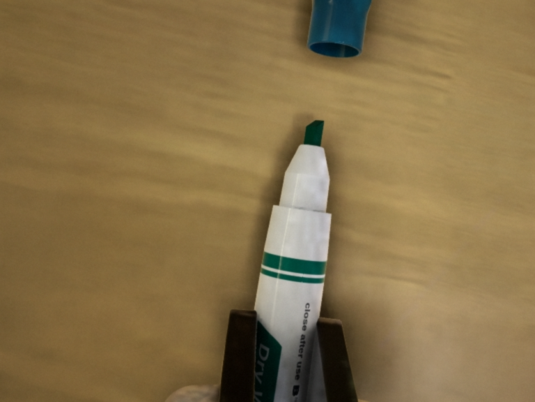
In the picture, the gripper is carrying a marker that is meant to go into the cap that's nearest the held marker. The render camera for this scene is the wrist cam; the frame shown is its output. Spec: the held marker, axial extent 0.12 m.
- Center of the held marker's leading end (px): [317, 119]
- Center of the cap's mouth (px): [334, 50]
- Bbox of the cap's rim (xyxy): [309, 42, 358, 57]
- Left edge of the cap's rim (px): [309, 47]
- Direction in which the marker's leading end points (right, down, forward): [0.15, -0.99, 0.00]
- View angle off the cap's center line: 74.3°
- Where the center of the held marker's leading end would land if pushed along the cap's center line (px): [327, 51]
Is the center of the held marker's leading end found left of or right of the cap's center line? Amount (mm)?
1.7 mm left
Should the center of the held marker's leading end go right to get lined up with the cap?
Yes
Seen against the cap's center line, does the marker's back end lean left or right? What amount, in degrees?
0.3° left
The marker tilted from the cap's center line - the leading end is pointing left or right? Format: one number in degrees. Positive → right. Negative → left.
0.3
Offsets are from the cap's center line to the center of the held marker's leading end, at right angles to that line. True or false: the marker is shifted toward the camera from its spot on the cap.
False
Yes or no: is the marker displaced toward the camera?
No
